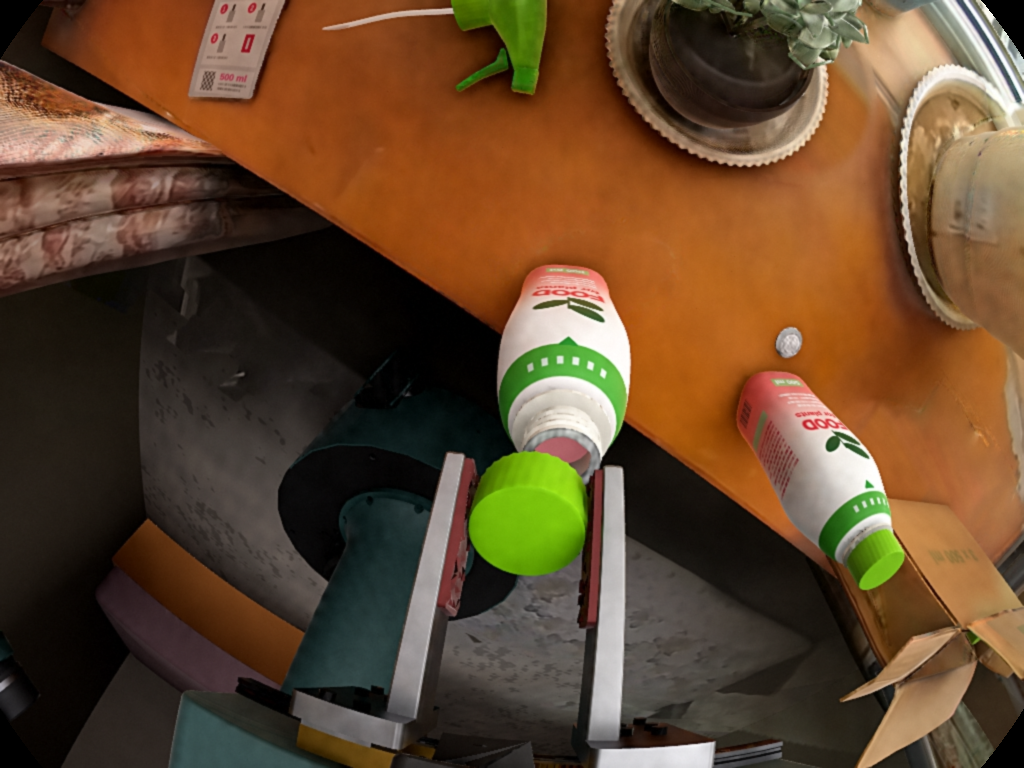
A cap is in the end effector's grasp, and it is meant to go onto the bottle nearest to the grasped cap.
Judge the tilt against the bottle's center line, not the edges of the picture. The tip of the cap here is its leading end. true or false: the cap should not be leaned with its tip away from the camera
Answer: true

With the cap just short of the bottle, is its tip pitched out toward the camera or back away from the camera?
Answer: Back away from the camera

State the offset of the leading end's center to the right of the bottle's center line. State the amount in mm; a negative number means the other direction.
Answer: -8

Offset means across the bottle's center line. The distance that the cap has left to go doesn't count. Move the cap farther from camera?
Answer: No

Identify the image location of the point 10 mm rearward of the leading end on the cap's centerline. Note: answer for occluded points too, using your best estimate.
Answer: (528, 520)

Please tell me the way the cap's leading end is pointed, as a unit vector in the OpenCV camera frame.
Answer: [0.13, -0.32, 0.94]

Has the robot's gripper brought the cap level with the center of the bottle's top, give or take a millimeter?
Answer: no

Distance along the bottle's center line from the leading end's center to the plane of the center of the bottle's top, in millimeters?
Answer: 17 mm

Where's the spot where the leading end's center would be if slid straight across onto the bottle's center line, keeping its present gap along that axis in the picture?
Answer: (559, 498)

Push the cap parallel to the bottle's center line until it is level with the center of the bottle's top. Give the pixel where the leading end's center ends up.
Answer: (536, 463)

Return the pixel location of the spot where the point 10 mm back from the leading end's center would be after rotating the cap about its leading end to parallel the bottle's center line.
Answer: (528, 524)
